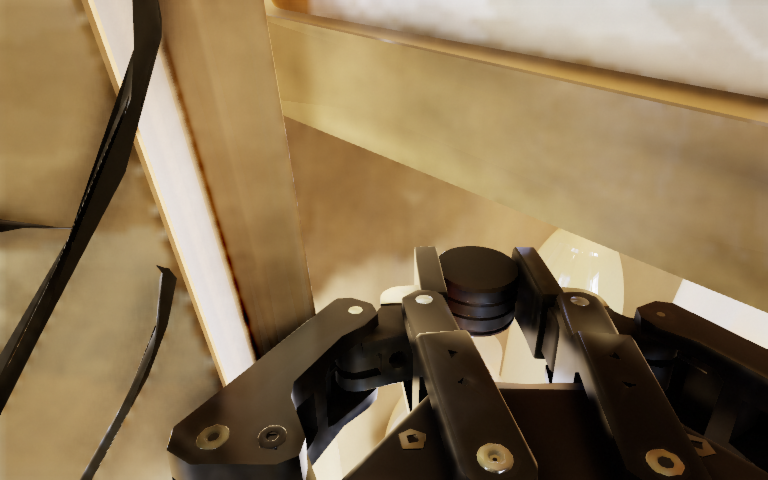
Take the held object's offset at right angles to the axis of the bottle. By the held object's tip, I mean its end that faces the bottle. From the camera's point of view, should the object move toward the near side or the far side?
Toward the near side.
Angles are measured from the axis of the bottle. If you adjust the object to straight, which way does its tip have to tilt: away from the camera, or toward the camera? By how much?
Away from the camera, 8 degrees
